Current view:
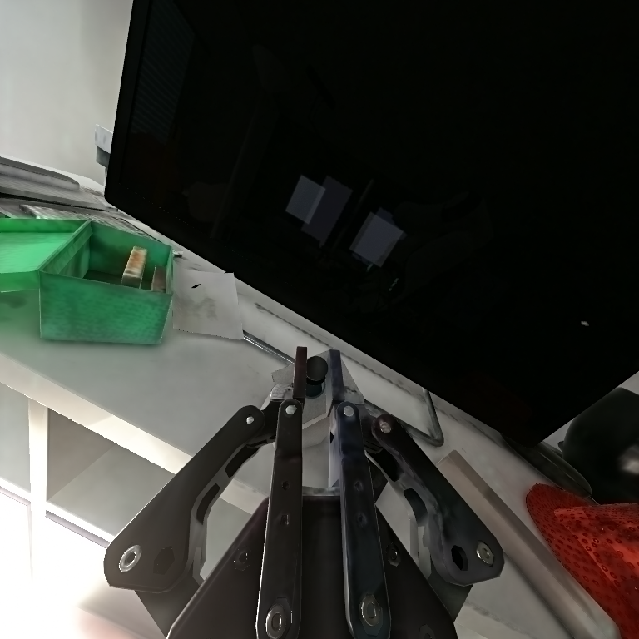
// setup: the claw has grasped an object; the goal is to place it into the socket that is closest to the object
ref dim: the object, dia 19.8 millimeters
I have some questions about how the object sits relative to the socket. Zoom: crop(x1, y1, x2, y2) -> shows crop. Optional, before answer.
crop(270, 330, 370, 430)
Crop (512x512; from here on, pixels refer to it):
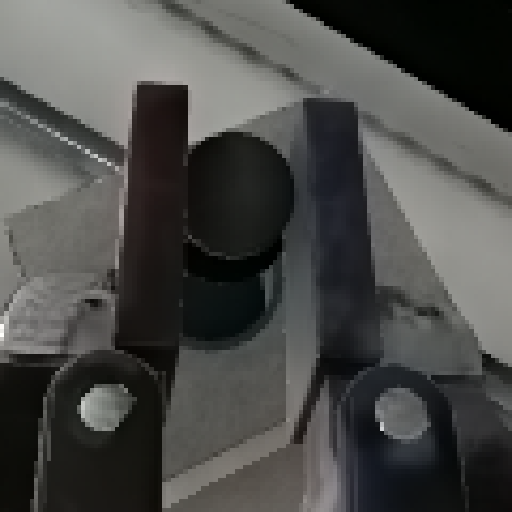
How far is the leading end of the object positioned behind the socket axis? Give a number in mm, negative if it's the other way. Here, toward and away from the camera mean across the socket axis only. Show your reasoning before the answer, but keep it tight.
Leading end at (225, 214), socket at (210, 274)
Gap along the axis ≈ 18.8 mm
Pushed straight in, it lands at (217, 255)
Its miss has a component of 20.1 px away from the viewer
Scale that way ≈ 6.11 px/mm
Offset = 20.1 / 6.11 = 3.3 mm
Answer: 3.3
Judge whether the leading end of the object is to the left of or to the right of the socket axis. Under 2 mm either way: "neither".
neither
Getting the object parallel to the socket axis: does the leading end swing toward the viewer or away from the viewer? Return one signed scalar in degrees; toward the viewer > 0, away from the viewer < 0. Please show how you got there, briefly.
If it were straight, the object would be seen about 21° from end-on
It's seen about 8° from end-on
Its back end leans 21 - 8 = 13° toward the viewer, so its leading end points away from the viewer
Answer: 13
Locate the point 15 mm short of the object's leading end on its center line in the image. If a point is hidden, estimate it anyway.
(231, 199)
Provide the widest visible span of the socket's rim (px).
129
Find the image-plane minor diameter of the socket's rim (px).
126
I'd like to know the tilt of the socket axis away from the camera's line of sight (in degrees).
17
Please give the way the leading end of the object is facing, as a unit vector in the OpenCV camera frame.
[-0.09, 0.38, 0.92]
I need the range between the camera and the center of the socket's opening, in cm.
17.4 cm
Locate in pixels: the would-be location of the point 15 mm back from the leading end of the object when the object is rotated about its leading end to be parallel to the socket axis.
(232, 175)
